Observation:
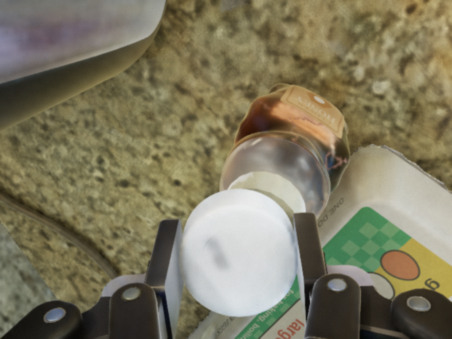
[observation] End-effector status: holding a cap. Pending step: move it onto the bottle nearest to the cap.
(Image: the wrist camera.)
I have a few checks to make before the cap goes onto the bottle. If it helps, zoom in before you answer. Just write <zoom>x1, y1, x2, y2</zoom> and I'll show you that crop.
<zoom>140, 120, 350, 330</zoom>
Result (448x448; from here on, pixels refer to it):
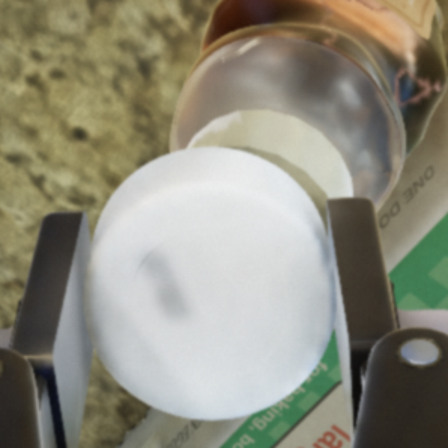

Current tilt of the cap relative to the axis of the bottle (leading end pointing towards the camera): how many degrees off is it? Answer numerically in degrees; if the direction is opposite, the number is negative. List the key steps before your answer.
Leading end at [210, 262]
10 mm back along its center line: [209, 284]
If it were straight, that would be at [194, 294]
The difference has a component of 14.1 px nearer to the camera
At about 4.95 px/mm, that's 14.1 / 4.95 = 2.8 mm
Its tail end leans asin(2.8 / 10) = 16° that way, so its leading end points further from the camera
=> -16

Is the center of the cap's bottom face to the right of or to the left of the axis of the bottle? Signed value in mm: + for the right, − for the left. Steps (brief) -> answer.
Leading end at [210, 262], bottle at [246, 232]
Gap along the axis ≈ 13.7 mm
Pushed straight on, it lands at [229, 222]
Its miss has a component of 20.0 px to the left
Scale that way ≈ 5.46 px/mm
Offset = 20.0 / 5.46 = 3.7 mm
=> -3.7

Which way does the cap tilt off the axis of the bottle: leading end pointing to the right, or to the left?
left
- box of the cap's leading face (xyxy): [91, 146, 328, 371]
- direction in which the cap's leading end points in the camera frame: [0.04, -0.20, 0.98]
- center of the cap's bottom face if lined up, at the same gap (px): [228, 273]
